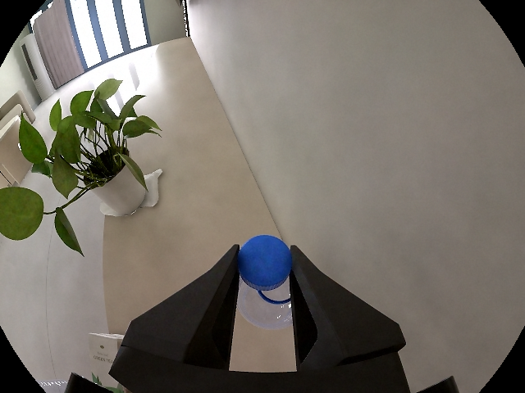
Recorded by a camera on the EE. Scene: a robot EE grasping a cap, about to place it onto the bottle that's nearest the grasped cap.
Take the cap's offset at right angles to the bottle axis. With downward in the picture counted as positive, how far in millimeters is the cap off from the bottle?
-5.9 mm

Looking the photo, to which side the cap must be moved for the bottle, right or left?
Right

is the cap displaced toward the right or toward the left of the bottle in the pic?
toward the left

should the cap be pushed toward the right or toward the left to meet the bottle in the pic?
toward the right
